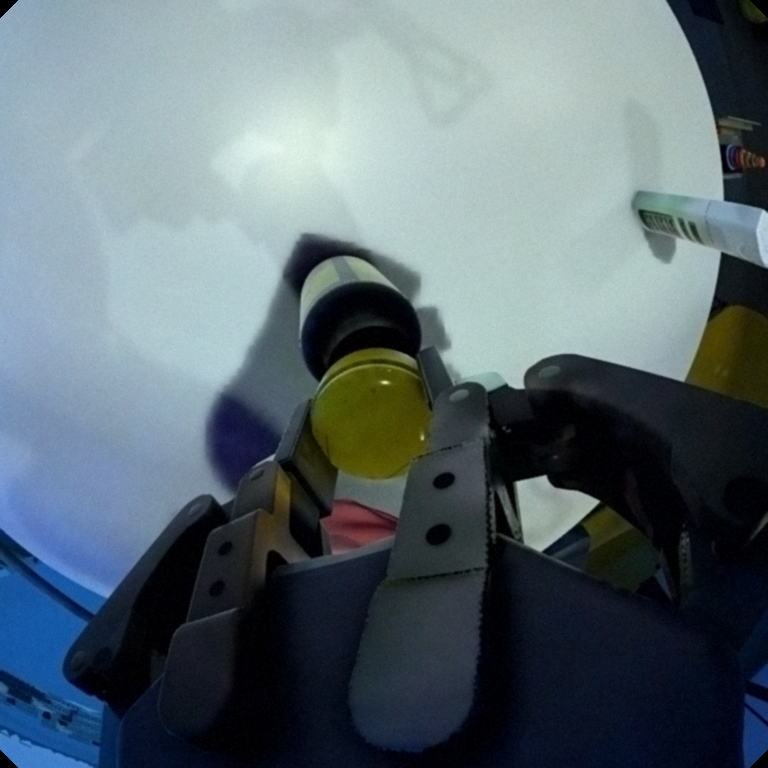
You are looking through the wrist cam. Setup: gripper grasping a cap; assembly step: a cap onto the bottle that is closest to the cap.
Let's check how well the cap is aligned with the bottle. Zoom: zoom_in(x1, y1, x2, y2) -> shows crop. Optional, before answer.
zoom_in(280, 300, 470, 490)
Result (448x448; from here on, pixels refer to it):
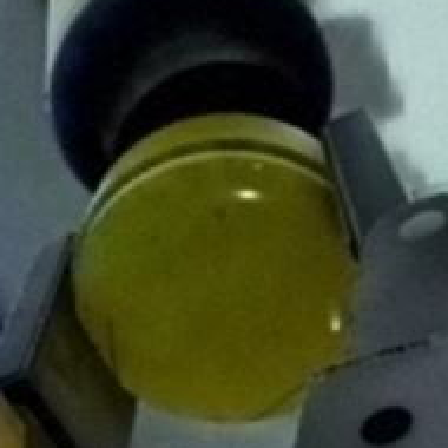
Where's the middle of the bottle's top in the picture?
(221, 166)
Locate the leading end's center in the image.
(229, 250)
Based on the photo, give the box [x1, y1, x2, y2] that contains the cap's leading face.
[86, 113, 371, 367]
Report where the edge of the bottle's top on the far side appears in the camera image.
(253, 254)
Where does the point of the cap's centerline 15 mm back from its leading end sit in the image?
(229, 306)
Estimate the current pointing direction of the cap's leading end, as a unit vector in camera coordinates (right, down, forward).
[-0.02, -0.41, 0.91]
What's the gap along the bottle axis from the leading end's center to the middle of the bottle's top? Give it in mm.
8.2 mm
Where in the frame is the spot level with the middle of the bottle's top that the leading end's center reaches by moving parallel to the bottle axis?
(219, 221)
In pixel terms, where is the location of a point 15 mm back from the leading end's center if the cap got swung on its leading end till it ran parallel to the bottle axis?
(250, 312)
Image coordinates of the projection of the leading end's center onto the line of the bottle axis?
(231, 192)
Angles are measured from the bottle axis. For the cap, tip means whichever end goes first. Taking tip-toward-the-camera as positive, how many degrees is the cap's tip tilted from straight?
-7 degrees
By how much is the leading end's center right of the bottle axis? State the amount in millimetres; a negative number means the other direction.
-3.1
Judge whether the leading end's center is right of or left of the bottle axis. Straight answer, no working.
Left
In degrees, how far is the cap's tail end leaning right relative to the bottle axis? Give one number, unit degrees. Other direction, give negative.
-9
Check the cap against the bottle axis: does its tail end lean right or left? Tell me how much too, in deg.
Left, 9°
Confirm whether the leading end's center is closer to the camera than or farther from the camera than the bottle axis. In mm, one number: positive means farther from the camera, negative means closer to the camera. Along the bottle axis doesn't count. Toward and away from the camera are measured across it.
8.4
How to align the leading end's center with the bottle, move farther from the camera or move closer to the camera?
Closer
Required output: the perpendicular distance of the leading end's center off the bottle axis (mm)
8.9 mm
